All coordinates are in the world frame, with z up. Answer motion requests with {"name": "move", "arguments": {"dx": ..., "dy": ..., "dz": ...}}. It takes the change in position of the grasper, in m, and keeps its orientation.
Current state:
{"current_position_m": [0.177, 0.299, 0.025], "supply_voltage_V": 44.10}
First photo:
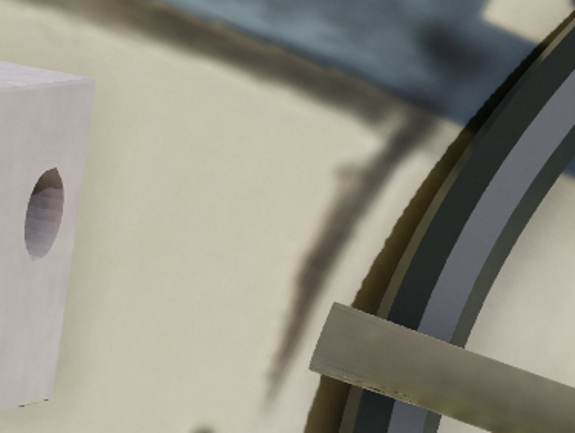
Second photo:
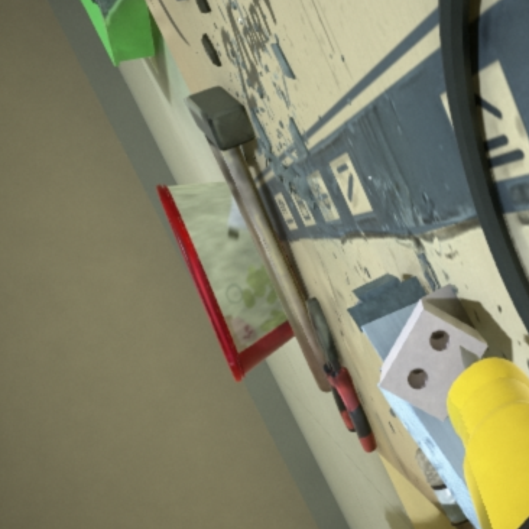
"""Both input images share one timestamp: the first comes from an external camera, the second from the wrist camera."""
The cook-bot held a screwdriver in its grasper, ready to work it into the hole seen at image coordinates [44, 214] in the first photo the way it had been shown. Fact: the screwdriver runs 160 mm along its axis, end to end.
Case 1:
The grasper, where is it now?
[0.177, 0.299, 0.025]
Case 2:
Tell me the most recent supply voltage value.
44.10 V
